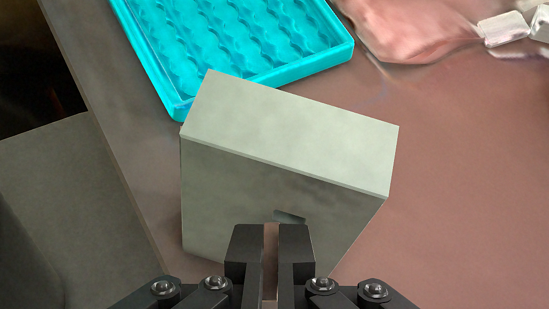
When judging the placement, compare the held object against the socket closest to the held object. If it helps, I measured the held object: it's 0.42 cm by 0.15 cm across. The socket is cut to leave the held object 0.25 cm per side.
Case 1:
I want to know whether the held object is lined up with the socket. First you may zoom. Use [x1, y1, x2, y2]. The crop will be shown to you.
[220, 169, 360, 309]
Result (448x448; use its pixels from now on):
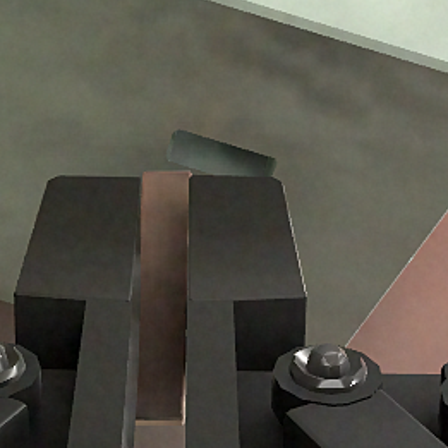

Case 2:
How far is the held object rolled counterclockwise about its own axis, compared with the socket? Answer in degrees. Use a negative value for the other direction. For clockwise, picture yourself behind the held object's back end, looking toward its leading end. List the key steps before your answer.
Across its leading end, its midline runs from (143, 174) to (192, 174)
Matched to the socket, that would run from (143, 171) to (192, 176)
So it's rolled about 13° counterclockwise
Answer: 13

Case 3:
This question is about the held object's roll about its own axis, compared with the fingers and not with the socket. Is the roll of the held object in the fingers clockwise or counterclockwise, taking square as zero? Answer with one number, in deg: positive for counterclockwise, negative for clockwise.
5

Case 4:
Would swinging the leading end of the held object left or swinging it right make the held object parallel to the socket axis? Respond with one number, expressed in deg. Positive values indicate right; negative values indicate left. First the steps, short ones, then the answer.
Leading end at (167, 174)
20 mm back along its center line: (157, 403)
If it were straight, that would be at (102, 397)
The difference has a component of 54.3 px right
At about 12.78 px/mm, that's 54.3 / 12.78 = 4.2 mm
Its back end leans asin(4.2 / 20) = 12° that way, so its leading end points left
Answer: 12

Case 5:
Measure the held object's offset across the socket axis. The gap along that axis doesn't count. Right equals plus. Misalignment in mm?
-4.0 mm

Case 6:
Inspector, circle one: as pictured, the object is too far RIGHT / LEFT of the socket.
Left
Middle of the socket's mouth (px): (220, 159)
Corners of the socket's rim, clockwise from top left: (174, 127), (279, 159), (264, 190), (163, 159)
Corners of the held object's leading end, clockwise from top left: (142, 170), (191, 170), (192, 178), (144, 178)
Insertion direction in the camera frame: [0.25, -0.81, 0.54]
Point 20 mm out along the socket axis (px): (160, 380)
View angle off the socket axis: 64°
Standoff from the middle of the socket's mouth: 2.5 mm
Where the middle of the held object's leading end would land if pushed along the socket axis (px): (175, 148)
